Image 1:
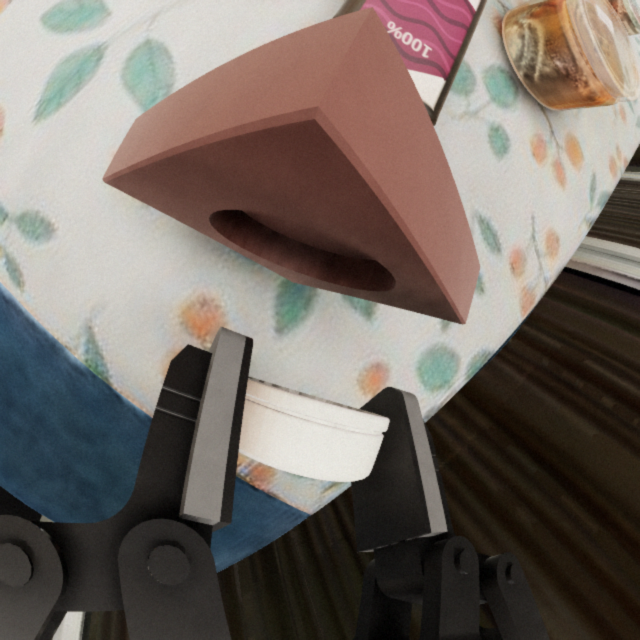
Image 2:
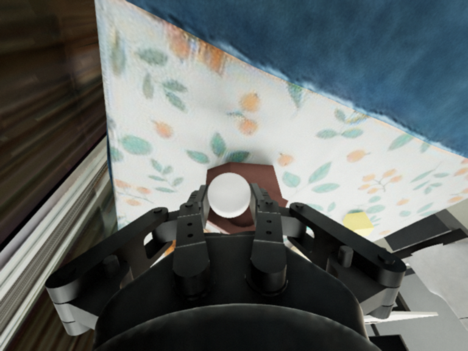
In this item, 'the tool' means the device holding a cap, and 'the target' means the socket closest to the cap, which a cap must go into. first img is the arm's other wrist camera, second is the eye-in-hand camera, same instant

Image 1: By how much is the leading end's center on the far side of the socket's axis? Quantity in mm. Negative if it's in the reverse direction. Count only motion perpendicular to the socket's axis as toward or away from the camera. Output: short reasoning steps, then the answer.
Image 1: leading end at (310, 396), socket at (300, 255)
Image 2: leading end at (229, 196), socket at (242, 206)
Let g be the gap along the axis, d the offset away from image 1's camera, and s the offset to the right in image 1
s ≈ 12.5 mm
In image 1 it looks 28.7 mm out along the axis: 0.98 g + 0.22 d - 0.02 s = 28.7
In image 2 it looks 7.5 mm out along the axis: 0.34 g + 0.83 d - 0.44 s = 7.5
Solving: g = 28.7 mm, d = 3.9 mm
So: +3.9
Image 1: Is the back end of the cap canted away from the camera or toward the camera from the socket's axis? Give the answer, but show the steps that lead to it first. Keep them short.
If it were straight, the cap would be seen about 100° from end-on
It's seen about 91° from end-on
Its back end leans 100 - 91 = 9° toward the camera, so its leading end points away from the camera
So: toward
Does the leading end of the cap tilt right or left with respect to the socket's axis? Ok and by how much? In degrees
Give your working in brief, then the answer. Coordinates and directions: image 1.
Leading end at (310, 396)
10 mm back along its center line: (297, 437)
If it were straight, that would be at (296, 435)
The difference has a component of 1.8 px right
At about 4.33 px/mm, that's 1.8 / 4.33 = 0.4 mm
Its back end leans asin(0.4 / 10) = 2° that way, so its leading end points left
So: left, 2 deg
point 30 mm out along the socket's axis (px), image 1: (254, 385)
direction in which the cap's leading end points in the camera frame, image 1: [0.28, -0.94, 0.21]
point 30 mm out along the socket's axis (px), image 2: (243, 194)
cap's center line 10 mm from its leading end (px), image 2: (229, 193)
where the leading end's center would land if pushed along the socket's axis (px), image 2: (230, 207)
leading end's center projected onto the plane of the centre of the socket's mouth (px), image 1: (351, 277)
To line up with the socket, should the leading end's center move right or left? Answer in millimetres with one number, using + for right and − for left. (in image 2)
+13.0
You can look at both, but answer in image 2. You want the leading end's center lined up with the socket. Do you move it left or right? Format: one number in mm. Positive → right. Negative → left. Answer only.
+13.0
